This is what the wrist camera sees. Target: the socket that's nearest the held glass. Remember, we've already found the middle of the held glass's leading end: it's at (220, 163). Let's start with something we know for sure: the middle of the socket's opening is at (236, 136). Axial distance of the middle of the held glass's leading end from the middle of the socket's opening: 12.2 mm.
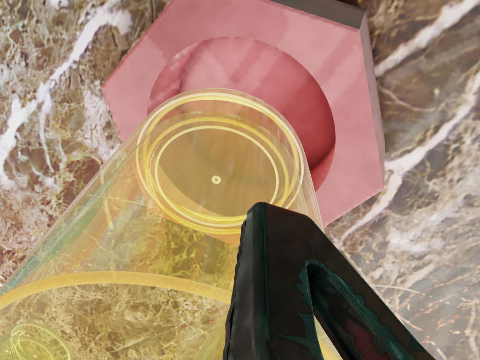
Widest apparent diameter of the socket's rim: 196 px
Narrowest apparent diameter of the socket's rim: 174 px
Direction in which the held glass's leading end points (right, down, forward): [0.10, -0.60, 0.80]
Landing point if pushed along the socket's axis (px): (230, 149)
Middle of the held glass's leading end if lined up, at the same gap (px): (226, 149)
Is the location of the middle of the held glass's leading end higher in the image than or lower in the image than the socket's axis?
Lower
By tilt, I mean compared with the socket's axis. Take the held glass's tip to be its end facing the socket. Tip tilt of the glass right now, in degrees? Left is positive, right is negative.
+10°
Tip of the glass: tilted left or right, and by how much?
Left by 10°
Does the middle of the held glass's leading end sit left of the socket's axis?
Yes
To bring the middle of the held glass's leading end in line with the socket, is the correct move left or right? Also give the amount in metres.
Right, 0.003 m
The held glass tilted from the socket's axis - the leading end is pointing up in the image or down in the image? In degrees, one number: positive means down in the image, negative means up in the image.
-9
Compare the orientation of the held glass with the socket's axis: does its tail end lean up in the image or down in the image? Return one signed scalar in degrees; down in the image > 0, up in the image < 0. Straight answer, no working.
9
